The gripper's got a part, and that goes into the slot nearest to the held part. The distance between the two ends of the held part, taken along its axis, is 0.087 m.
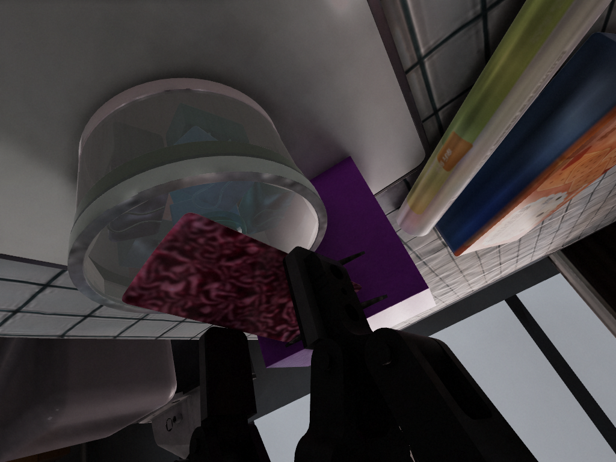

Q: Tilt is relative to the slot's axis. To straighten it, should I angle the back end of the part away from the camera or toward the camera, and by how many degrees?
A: Toward the camera, 26.3 degrees
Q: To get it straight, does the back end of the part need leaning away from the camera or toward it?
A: Toward the camera
